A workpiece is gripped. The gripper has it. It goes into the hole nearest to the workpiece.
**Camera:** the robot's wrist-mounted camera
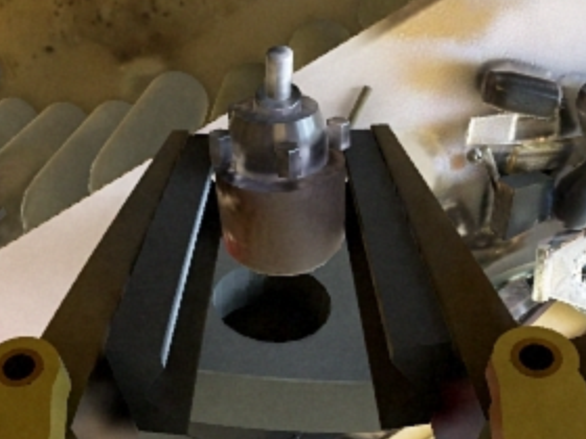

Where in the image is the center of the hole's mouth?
(272, 299)

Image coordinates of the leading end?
(284, 241)

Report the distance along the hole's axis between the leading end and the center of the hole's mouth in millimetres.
29.1 mm

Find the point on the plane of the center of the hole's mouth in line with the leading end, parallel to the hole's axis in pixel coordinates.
(274, 322)

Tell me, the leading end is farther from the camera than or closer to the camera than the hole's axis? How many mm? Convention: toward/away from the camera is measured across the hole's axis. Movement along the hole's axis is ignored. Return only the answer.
Closer, 9.4 mm

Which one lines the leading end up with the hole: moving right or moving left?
Left

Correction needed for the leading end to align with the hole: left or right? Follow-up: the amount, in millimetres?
Left, 1.4 mm

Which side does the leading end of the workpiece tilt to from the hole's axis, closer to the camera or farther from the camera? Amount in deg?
Farther, 1°

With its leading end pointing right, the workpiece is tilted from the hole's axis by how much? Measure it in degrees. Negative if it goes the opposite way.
8

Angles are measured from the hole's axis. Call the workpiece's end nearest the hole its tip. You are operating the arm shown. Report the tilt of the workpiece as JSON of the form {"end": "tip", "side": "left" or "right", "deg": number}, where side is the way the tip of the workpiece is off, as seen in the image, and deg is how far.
{"end": "tip", "side": "right", "deg": 8}
